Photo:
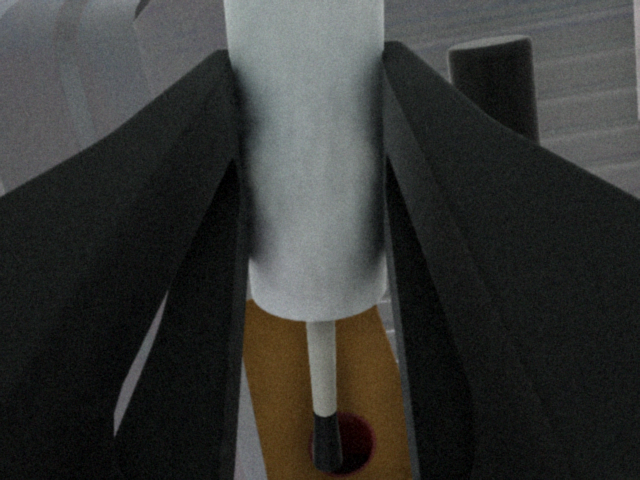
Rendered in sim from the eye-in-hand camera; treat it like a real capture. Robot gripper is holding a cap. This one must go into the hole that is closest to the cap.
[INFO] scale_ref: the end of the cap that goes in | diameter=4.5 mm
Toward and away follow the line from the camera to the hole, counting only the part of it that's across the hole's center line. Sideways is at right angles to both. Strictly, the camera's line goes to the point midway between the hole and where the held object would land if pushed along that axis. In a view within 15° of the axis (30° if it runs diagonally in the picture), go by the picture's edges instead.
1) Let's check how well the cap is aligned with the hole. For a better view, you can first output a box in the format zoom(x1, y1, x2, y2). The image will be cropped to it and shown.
zoom(260, 280, 460, 480)
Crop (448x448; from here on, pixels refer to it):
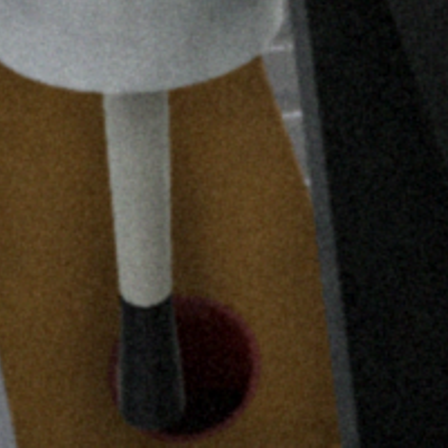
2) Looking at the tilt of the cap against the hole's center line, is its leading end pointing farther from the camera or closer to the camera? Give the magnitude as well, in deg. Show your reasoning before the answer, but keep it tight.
Leading end at (152, 409)
30 mm back along its center line: (132, 29)
If it were straight, that would be at (58, 197)
The difference has a component of 157.7 px farther from the camera
At about 14.14 px/mm, that's 157.7 / 14.14 = 11.2 mm
Its back end leans asin(11.2 / 30) = 22° that way, so its leading end points closer to the camera
Final answer: 22° closer
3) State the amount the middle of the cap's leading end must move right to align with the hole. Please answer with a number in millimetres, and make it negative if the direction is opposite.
3.2
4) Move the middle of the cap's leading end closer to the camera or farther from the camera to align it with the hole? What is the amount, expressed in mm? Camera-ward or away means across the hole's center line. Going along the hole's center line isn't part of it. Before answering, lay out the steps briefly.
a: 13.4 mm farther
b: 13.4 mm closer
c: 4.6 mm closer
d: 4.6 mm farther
Leading end at (152, 409), hole at (183, 367)
Gap along the axis ≈ 5.6 mm
Pushed straight in, it lands at (165, 440)
Its miss has a component of 59.5 px closer to the camera
Scale that way ≈ 12.98 px/mm
Offset = 59.5 / 12.98 = 4.6 mm
Final answer: d
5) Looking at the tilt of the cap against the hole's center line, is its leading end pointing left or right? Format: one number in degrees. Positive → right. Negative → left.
-15
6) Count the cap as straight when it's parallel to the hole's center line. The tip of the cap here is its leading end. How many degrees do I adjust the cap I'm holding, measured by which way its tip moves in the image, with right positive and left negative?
15°
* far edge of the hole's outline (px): (158, 308)
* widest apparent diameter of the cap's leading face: 66 px
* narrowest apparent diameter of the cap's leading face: 45 px
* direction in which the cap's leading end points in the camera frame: [0.04, 0.91, 0.42]
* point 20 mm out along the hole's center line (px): (134, 239)
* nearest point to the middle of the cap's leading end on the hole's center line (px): (171, 334)
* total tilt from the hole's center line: 27°
